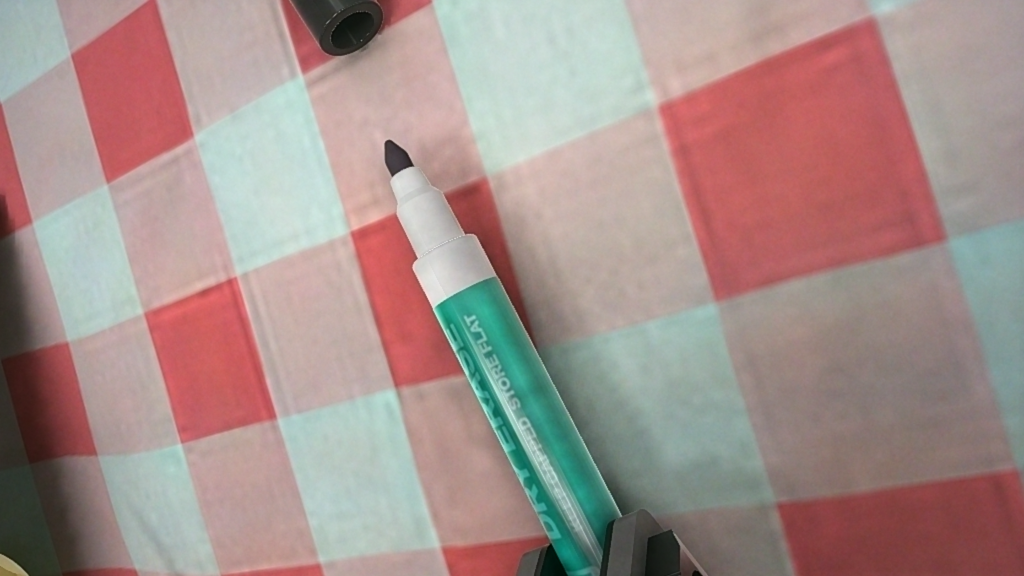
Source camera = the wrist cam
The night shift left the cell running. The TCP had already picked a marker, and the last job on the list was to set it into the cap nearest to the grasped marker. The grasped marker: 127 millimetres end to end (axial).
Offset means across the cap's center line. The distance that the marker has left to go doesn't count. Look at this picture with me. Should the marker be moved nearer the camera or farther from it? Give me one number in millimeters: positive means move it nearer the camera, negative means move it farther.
-5.4 mm

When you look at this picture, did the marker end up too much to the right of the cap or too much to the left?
left

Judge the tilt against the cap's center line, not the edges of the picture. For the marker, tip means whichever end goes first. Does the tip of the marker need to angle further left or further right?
Further left

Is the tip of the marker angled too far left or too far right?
Too far right

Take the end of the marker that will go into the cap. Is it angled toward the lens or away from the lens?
Toward the lens
